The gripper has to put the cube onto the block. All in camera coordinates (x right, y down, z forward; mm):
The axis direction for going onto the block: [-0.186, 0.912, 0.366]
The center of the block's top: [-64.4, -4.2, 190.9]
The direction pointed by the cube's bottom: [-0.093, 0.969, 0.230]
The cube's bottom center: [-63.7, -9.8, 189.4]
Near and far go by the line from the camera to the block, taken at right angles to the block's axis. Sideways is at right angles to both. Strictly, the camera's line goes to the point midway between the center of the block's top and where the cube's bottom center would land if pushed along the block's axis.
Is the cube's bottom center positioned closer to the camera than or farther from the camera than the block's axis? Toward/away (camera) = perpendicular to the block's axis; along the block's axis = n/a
Farther

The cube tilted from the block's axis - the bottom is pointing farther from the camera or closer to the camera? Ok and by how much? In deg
9.6° closer

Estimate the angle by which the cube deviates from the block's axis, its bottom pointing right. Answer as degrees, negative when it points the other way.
2.8
